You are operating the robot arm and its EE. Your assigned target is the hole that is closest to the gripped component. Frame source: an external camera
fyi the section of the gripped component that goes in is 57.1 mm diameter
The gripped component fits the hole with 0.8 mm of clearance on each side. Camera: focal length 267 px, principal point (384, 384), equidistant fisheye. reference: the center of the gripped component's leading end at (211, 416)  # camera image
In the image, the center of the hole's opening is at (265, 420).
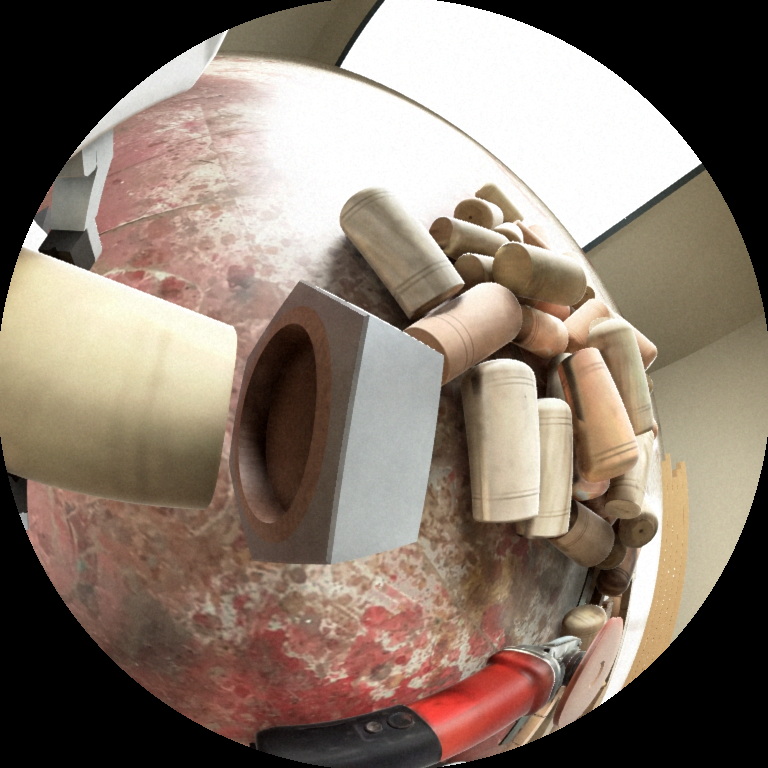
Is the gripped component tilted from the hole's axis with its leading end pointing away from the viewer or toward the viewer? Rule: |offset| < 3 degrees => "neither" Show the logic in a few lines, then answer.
Leading end at (211, 416)
30 mm back along its center line: (121, 394)
If it were straight, that would be at (121, 394)
The difference has a component of 0.2 px away from the viewer
At about 0.6 px/mm, that's 0.2 / 0.6 = 0.3 mm
Its tail end leans asin(0.3 / 30) = 1° that way, so its leading end points toward the viewer
So: neither
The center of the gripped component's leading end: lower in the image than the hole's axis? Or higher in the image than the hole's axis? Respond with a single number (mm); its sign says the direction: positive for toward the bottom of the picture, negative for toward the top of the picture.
+2.1
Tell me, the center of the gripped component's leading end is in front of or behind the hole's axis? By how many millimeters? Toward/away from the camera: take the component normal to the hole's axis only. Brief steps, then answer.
Leading end at (211, 416), hole at (265, 420)
Gap along the axis ≈ 14.5 mm
Pushed straight in, it lands at (253, 424)
Its miss has a component of 11.0 px away from the viewer
Scale that way ≈ 0.99 px/mm
Offset = 11.0 / 0.99 = 11.1 mm
So: behind, 11.1 mm
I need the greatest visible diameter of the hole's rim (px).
201 px
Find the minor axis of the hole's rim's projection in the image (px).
73 px
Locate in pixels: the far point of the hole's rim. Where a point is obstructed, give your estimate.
(240, 416)
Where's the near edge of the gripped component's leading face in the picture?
(227, 421)
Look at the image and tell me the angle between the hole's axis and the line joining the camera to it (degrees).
70 degrees
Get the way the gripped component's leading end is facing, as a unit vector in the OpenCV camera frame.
[0.70, 0.23, 0.67]
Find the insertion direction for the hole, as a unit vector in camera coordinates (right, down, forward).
[0.70, 0.23, 0.68]
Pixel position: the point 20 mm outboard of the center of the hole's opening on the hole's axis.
(199, 406)
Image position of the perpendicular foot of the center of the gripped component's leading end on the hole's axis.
(218, 410)
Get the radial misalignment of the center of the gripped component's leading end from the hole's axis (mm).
11.3 mm
